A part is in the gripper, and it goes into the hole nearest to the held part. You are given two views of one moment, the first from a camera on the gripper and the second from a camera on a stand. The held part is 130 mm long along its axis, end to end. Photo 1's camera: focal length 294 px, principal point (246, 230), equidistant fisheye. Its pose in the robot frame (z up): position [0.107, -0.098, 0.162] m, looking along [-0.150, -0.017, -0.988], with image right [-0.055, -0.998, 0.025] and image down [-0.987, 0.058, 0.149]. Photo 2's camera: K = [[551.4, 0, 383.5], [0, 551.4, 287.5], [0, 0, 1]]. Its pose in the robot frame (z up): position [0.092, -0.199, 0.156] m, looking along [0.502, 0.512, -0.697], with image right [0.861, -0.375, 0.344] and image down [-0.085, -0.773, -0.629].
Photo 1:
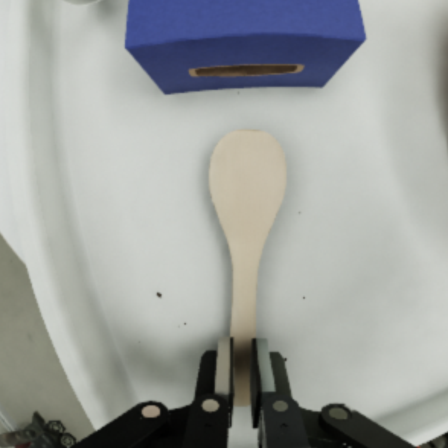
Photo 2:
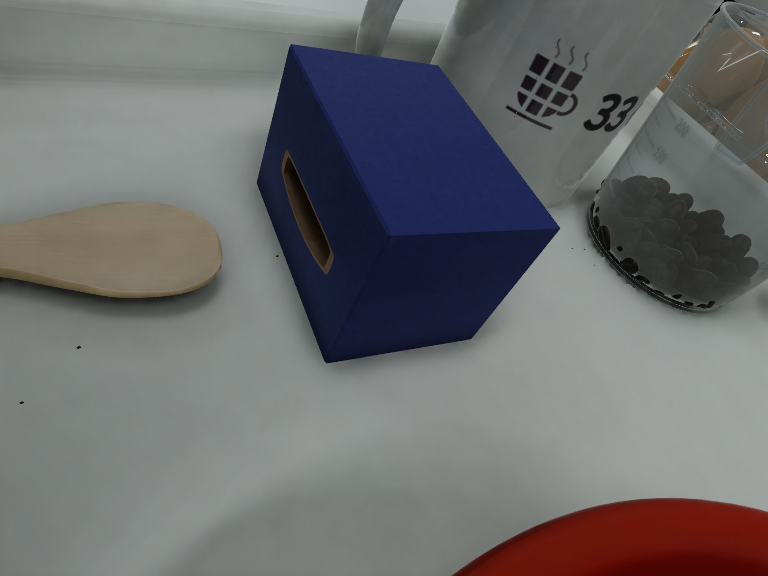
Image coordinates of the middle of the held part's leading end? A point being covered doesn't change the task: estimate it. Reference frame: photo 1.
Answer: (249, 129)

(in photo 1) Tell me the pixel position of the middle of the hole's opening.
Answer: (246, 70)

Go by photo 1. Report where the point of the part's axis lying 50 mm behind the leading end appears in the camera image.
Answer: (245, 257)

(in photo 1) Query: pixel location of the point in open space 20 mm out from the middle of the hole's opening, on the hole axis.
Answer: (249, 123)

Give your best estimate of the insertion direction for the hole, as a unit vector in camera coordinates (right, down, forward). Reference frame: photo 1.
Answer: [-0.05, -0.99, -0.15]

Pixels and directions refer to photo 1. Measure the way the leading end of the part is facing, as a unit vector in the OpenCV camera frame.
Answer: [0.03, -0.98, -0.18]

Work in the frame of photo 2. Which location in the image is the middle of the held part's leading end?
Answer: (221, 248)

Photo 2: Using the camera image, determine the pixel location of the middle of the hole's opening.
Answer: (303, 213)

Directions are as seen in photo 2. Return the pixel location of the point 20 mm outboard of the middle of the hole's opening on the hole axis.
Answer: (226, 214)

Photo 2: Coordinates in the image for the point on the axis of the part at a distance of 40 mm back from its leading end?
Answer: (38, 250)

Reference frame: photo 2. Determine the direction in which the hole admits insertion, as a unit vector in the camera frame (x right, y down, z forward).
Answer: [0.86, -0.08, 0.50]

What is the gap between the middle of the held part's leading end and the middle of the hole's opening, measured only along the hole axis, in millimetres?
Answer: 19.7 mm

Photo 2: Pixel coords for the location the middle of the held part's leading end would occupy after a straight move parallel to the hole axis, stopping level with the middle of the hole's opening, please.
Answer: (293, 245)

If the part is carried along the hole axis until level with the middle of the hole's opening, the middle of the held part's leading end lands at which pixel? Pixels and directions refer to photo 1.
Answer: (246, 81)

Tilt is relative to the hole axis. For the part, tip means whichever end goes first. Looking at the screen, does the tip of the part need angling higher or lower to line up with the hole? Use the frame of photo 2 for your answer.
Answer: Higher

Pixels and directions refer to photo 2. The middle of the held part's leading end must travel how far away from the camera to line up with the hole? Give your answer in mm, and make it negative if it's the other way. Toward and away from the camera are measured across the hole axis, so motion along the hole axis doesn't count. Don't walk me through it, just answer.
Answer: -8.2

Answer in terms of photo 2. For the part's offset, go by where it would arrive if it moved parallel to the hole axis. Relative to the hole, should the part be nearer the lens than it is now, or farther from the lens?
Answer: Nearer

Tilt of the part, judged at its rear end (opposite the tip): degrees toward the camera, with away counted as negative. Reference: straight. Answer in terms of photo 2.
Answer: -5°
